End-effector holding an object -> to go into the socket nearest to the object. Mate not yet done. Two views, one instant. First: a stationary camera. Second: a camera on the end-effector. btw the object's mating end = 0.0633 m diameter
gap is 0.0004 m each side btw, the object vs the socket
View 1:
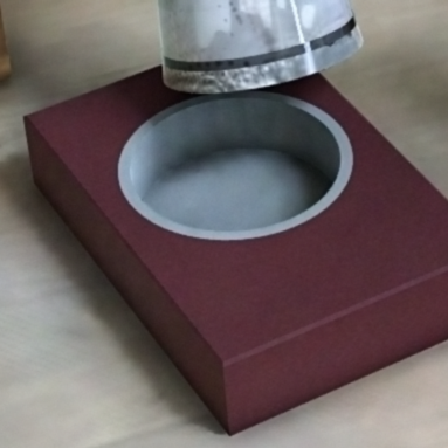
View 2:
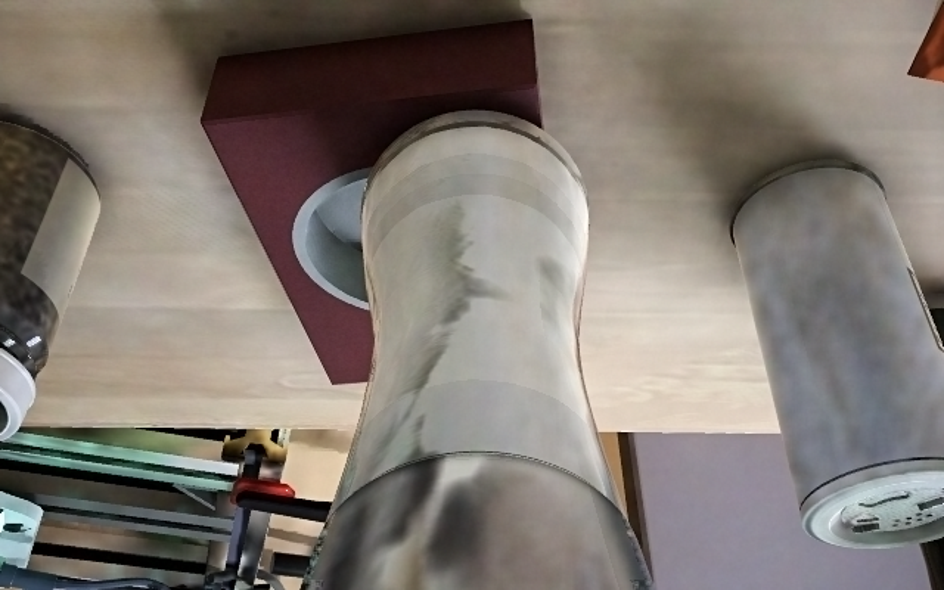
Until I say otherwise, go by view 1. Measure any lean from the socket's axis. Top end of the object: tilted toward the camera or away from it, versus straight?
Away

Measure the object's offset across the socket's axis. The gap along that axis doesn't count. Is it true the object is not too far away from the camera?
No

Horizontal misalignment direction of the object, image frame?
right

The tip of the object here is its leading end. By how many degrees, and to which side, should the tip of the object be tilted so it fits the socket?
7° to the left

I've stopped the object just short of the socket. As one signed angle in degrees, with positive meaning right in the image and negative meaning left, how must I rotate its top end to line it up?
7°

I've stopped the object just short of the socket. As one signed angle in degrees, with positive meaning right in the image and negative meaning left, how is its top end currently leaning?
-7°
